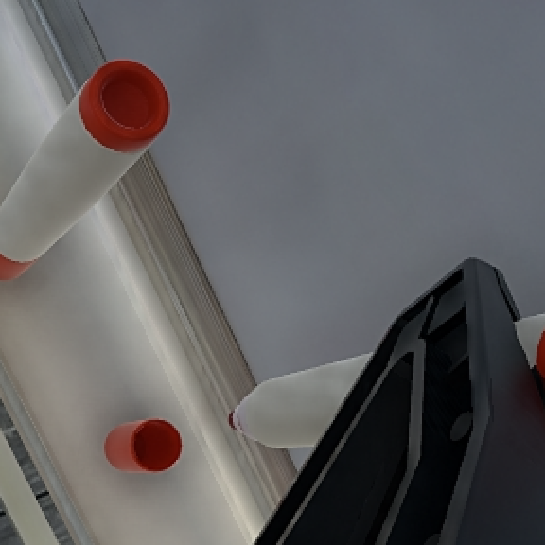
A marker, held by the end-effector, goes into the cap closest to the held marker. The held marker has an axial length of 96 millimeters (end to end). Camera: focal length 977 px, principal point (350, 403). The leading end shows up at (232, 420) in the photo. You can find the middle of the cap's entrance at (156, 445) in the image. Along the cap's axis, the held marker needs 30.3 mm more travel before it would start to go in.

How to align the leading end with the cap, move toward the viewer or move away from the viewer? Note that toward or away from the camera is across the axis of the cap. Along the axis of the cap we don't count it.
toward

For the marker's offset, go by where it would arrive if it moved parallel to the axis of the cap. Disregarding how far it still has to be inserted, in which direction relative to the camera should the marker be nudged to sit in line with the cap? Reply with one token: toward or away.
toward

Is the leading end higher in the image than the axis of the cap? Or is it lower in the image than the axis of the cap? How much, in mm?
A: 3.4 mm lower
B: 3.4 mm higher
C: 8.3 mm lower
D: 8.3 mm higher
B

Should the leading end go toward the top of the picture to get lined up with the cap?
no

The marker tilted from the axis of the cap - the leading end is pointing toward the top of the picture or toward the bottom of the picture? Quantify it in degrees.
down, 1°

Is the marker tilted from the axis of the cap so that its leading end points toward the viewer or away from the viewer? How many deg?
0°

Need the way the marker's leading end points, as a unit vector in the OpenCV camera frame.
[-0.45, 0.07, 0.89]

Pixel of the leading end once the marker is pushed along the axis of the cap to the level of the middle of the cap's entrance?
(180, 426)

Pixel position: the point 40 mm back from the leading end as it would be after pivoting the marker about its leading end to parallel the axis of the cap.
(333, 409)
